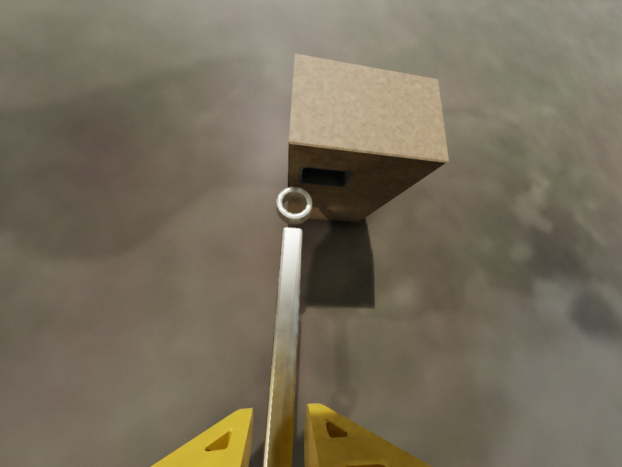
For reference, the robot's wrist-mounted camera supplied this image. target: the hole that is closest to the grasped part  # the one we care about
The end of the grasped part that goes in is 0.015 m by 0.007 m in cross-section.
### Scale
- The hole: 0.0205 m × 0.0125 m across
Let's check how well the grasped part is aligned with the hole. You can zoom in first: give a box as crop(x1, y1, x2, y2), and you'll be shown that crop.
crop(170, 100, 390, 320)
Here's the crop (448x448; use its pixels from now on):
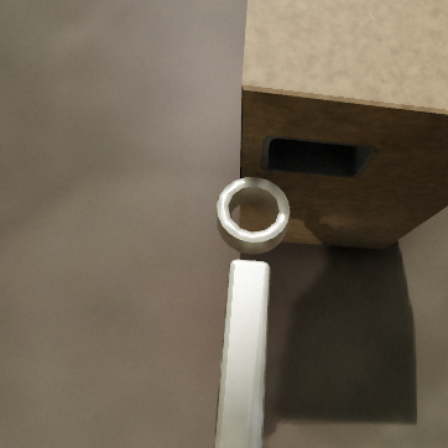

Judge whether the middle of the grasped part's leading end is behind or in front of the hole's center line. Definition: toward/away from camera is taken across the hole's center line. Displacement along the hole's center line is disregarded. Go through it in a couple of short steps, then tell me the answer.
Leading end at [255, 184], hole at [316, 159]
Gap along the axis ≈ 5.6 mm
Pushed straight in, it lands at [256, 159]
Its miss has a component of 3.6 px away from the viewer
Scale that way ≈ 2.36 px/mm
Offset = 3.6 / 2.36 = 1.5 mm
Final answer: Behind

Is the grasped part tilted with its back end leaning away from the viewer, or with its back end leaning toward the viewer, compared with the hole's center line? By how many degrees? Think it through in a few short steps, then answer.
Leading end at [255, 184]
30 mm back along its center line: [245, 325]
If it were straight, that would be at [246, 327]
The difference has a component of 1.9 px toward the viewer
At about 0.56 px/mm, that's 1.9 / 0.56 = 3.4 mm
Its back end leans asin(3.4 / 30) = 7° that way, so its leading end points away from the viewer
Final answer: 7° toward

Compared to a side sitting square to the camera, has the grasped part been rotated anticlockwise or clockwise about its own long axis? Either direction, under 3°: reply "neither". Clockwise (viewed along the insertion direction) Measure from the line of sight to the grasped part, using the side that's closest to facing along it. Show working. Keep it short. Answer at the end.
Across its leading end, its midline runs from [233, 181] to [276, 186]
Square to the camera, that would run from [233, 182] to [276, 186]
So it's rolled about 1° clockwise
Final answer: neither

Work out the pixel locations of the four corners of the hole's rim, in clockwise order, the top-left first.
[270, 137], [373, 148], [354, 176], [265, 168]

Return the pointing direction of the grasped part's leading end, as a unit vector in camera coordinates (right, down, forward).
[0.03, -0.95, 0.32]
